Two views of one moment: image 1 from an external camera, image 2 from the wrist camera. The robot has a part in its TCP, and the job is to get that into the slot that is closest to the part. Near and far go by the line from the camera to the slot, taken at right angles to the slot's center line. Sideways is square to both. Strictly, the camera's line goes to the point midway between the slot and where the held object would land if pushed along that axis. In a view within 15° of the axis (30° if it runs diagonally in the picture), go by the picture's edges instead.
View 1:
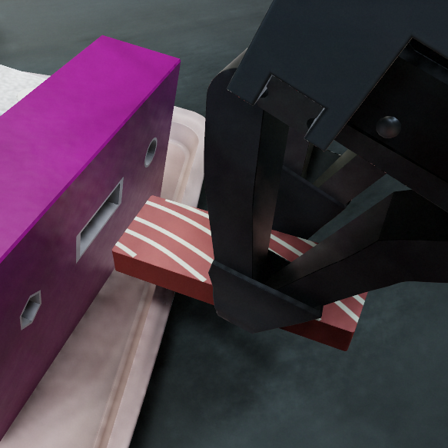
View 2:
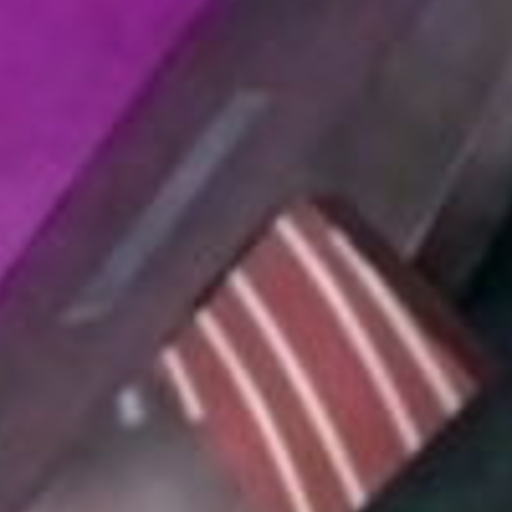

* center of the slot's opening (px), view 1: (100, 218)
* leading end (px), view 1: (132, 231)
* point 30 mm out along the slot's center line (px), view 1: (187, 250)
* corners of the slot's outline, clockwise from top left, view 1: (120, 182), (118, 205), (80, 256), (80, 233)
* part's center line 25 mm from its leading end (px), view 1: (204, 254)
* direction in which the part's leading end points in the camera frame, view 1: [-0.90, -0.29, 0.33]
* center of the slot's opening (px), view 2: (166, 209)
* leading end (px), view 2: (243, 279)
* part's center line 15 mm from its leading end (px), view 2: (333, 382)
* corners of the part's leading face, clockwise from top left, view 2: (301, 191), (341, 189), (192, 357), (147, 366)
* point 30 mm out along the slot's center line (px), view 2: (373, 393)
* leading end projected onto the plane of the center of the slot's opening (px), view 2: (167, 209)
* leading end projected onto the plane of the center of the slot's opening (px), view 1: (100, 219)

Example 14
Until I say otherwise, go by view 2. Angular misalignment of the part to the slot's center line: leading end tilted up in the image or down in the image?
up

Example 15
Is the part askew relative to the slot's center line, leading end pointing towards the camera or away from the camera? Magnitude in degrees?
6° away

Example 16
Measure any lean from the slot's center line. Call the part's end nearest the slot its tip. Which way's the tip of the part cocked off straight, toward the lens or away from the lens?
Away

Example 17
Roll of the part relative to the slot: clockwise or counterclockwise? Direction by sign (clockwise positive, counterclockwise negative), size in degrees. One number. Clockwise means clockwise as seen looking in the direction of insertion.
-5

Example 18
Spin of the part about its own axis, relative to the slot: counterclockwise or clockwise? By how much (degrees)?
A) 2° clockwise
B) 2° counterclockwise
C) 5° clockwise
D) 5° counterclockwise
D

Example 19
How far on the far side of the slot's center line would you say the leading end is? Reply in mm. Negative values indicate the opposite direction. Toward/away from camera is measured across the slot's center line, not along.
0.4

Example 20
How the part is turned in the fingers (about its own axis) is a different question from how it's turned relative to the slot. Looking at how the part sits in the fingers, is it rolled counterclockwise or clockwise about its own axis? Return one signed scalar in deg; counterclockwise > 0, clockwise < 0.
6

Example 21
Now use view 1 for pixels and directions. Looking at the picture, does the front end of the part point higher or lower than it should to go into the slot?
lower
